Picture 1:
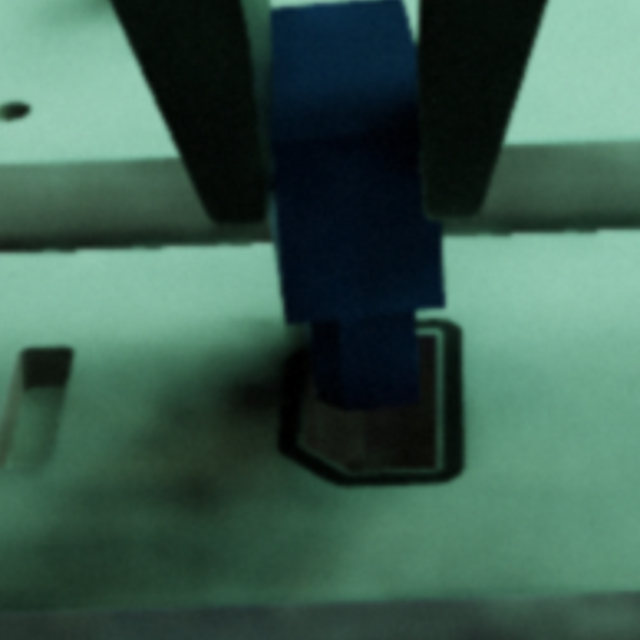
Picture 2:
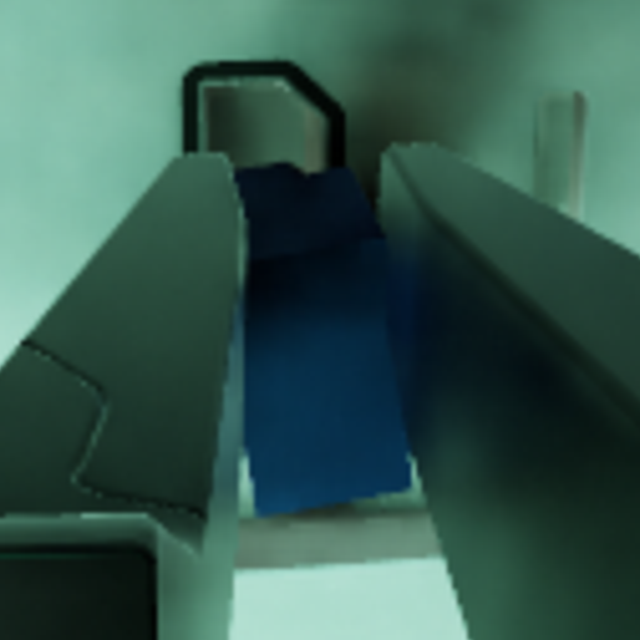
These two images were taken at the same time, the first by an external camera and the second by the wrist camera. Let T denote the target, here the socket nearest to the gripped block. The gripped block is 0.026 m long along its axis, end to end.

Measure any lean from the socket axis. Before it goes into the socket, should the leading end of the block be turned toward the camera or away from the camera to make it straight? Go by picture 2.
toward
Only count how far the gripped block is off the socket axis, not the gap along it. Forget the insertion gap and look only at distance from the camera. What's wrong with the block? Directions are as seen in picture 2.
Too far from the camera.
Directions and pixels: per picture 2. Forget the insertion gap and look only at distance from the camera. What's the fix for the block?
Move it toward the camera.
